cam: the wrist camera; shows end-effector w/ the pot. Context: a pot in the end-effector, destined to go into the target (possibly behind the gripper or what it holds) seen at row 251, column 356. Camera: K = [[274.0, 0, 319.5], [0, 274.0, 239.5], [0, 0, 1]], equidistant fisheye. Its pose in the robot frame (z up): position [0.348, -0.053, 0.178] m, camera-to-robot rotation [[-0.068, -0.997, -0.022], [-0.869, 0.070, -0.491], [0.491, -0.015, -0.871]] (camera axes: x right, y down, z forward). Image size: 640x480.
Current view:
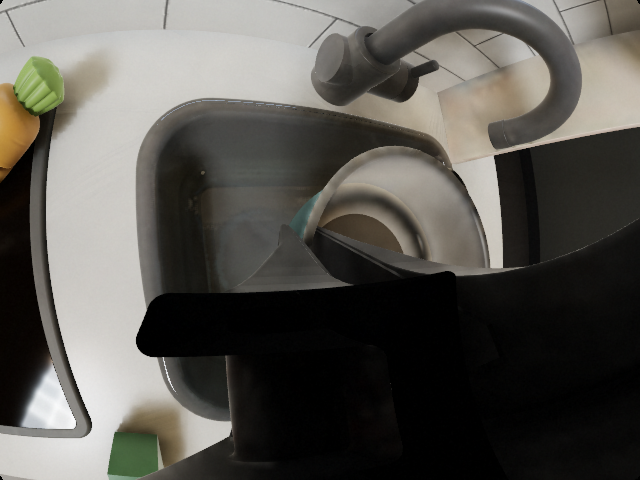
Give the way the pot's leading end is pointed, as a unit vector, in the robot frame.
[-0.09, -0.05, -0.99]

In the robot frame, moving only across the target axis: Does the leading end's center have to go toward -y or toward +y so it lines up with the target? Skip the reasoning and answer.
-y

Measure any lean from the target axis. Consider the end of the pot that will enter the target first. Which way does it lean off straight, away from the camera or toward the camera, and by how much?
Away from the camera, 4°

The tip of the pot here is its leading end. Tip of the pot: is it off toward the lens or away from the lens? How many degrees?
Away from the lens, 4°

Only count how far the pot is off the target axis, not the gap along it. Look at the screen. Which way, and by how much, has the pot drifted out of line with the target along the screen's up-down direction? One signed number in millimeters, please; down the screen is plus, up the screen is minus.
+15.4 mm

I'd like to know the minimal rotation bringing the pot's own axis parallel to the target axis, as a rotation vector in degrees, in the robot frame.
[3, -5, 0]

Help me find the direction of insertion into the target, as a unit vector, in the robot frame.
[0.00, 0.00, -1.00]

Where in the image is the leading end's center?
(360, 277)

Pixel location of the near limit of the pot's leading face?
(284, 272)

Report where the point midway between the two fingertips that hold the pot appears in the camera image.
(294, 232)

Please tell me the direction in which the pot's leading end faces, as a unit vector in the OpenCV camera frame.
[-0.44, 0.10, 0.89]

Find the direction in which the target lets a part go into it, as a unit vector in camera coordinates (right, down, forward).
[-0.49, 0.01, 0.87]

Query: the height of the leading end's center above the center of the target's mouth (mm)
4.6

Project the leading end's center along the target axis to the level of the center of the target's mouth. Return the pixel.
(355, 276)

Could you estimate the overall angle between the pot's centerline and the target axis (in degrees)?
6
